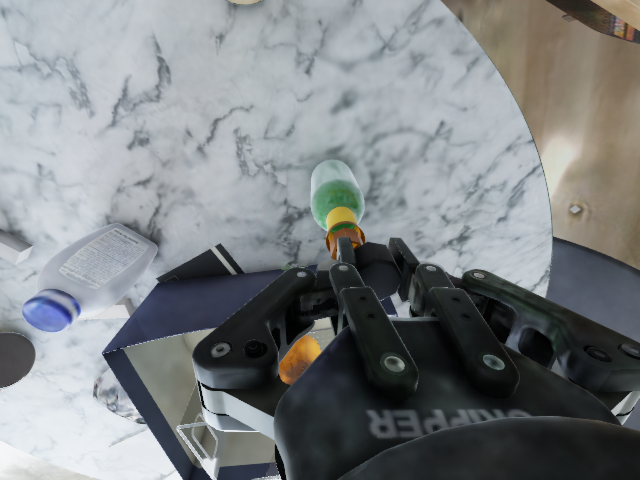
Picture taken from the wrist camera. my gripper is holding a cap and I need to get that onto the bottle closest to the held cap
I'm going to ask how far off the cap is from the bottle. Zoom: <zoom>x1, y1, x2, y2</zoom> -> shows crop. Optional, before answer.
<zoom>290, 180, 410, 300</zoom>
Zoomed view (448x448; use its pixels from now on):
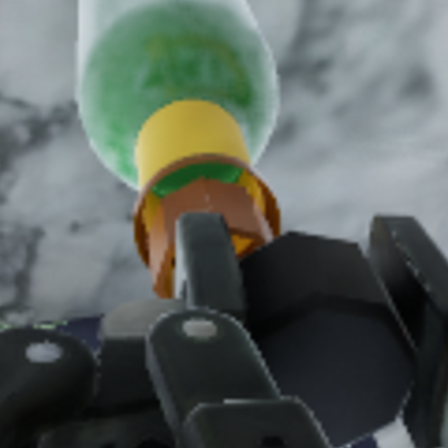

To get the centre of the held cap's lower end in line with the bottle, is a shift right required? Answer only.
no

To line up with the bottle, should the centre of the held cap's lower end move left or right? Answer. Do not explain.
left

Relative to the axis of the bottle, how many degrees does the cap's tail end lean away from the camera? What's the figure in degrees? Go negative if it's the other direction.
-0.9

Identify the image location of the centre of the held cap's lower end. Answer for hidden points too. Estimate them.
[297, 302]

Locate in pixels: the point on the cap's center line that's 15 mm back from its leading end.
[316, 355]

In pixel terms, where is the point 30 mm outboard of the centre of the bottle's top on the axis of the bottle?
[243, 388]

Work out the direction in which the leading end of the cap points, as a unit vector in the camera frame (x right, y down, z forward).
[-0.02, -0.44, 0.90]

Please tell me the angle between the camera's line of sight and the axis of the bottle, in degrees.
31.2

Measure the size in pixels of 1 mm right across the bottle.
6.0

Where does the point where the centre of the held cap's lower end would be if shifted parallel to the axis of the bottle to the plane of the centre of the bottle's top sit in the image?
[284, 263]
